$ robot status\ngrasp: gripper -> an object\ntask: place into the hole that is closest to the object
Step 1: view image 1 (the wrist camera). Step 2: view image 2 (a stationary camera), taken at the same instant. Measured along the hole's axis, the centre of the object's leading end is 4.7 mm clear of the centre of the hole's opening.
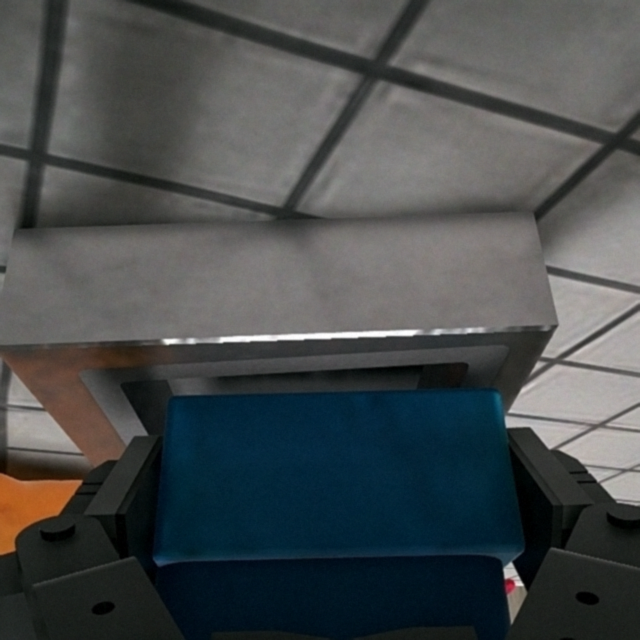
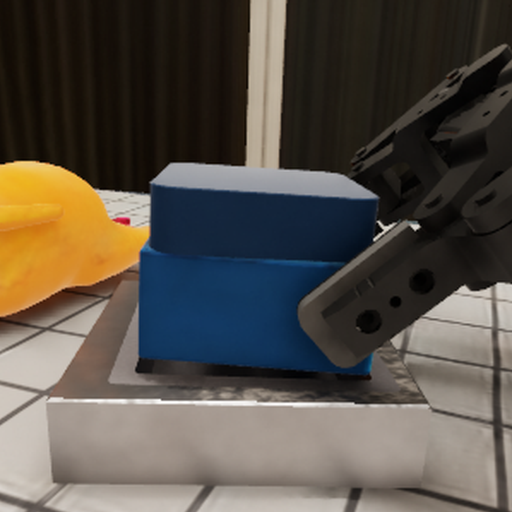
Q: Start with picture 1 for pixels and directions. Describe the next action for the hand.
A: Turn the object 2 degrees counterclockwise, as seen from its back end. Move the object 6.7 mm left. Then guide it straight in.
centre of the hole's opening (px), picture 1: (298, 433)
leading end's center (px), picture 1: (327, 450)
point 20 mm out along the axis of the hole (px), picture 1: (300, 518)
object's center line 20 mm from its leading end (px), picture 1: (329, 536)
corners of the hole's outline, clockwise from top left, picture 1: (114, 376), (469, 362), (424, 473), (176, 484)
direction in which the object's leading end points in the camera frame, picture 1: [-0.02, -0.86, 0.52]
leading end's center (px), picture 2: (251, 326)
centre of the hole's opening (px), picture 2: (248, 330)
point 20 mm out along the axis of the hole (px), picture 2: (250, 276)
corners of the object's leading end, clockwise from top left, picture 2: (165, 289), (339, 301), (371, 376), (128, 360)
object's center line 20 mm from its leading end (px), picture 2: (255, 268)
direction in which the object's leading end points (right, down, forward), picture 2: [-0.07, 0.96, 0.28]
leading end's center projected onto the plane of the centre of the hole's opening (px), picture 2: (251, 338)
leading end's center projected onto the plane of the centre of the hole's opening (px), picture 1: (326, 431)
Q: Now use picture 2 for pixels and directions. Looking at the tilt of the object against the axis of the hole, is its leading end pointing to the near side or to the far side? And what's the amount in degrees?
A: 1 degree to the near side
